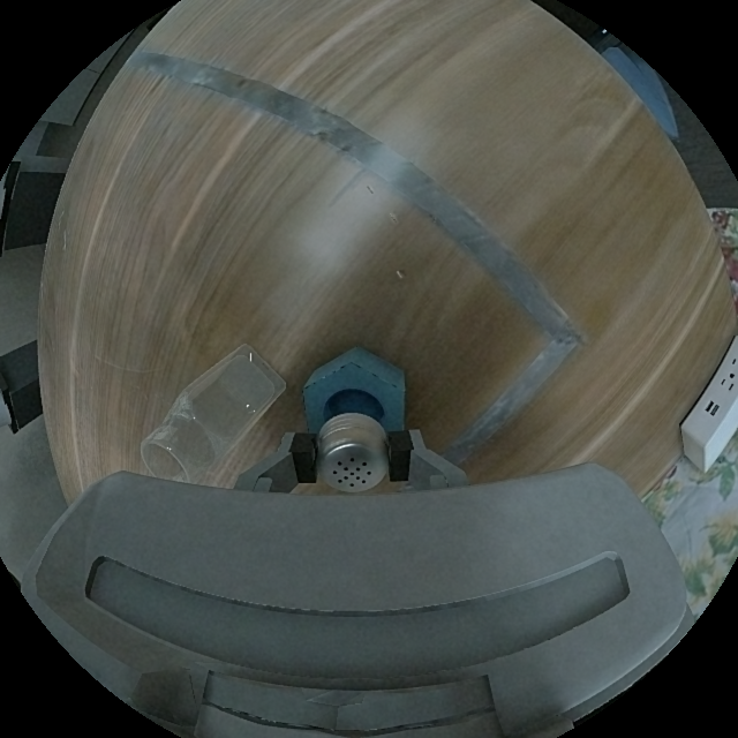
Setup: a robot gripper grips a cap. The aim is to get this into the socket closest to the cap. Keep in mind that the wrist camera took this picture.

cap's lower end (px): (352, 442)
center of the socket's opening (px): (353, 416)
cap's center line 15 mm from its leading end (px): (352, 462)
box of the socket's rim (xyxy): [323, 388, 385, 442]
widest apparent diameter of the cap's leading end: 68 px
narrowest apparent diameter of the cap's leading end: 55 px
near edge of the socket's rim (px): (359, 389)
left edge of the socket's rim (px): (323, 409)
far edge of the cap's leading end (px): (346, 467)
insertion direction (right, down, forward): [0.08, -0.37, 0.93]
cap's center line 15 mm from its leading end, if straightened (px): (348, 462)
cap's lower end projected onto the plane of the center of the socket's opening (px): (357, 418)

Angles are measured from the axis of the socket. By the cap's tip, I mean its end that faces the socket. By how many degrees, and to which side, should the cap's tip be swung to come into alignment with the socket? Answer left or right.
7 degrees, right

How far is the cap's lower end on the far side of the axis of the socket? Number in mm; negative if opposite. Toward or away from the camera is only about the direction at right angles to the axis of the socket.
0.7

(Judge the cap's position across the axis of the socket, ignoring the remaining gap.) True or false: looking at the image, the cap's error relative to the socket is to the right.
True

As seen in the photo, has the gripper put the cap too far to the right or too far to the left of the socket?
It has put it too far to the right.
